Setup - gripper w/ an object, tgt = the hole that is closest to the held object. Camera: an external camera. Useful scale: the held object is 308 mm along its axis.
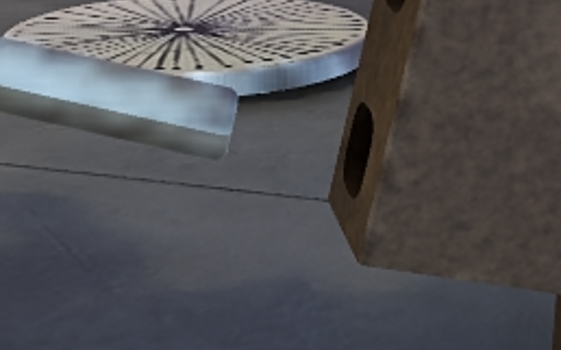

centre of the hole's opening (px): (357, 150)
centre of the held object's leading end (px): (233, 126)
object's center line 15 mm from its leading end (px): (119, 104)
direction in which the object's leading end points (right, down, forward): [0.98, 0.19, 0.03]
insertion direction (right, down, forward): [0.98, 0.13, 0.16]
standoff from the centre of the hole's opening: 15.6 mm
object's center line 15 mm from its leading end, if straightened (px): (118, 108)
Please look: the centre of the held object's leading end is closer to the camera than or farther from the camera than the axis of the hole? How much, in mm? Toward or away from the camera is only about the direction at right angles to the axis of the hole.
5.4 mm farther
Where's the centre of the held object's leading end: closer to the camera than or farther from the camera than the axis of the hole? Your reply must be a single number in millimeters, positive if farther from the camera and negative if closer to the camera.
5.4
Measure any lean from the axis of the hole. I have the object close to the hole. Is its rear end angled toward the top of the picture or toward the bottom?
Top
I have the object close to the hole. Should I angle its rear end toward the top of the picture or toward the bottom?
Bottom
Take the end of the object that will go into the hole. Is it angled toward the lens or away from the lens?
Toward the lens
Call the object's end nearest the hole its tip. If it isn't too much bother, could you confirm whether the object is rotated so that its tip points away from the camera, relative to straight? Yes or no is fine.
No
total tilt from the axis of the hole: 8°
